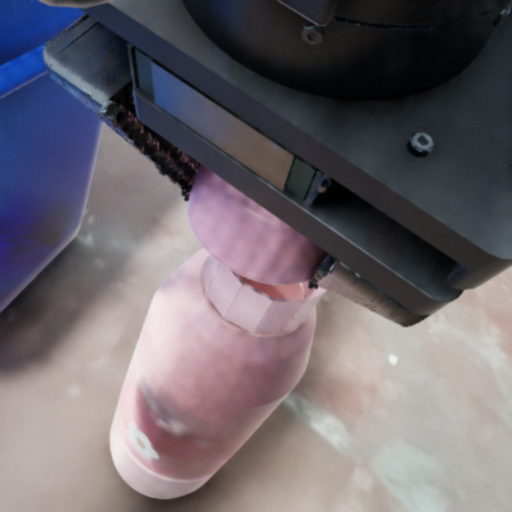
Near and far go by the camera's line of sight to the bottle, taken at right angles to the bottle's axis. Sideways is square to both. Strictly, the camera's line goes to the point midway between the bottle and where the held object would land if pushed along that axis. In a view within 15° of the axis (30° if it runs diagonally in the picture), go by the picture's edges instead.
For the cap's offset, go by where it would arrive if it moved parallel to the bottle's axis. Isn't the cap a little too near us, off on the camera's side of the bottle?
Yes

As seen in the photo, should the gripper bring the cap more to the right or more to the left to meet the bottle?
It should bring it more to the right.

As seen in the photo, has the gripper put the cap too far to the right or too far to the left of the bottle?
It has put it too far to the left.

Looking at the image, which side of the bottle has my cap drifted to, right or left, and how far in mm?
Left, 10 mm

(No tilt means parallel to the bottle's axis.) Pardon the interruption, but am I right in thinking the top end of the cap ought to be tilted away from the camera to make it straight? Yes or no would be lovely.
No
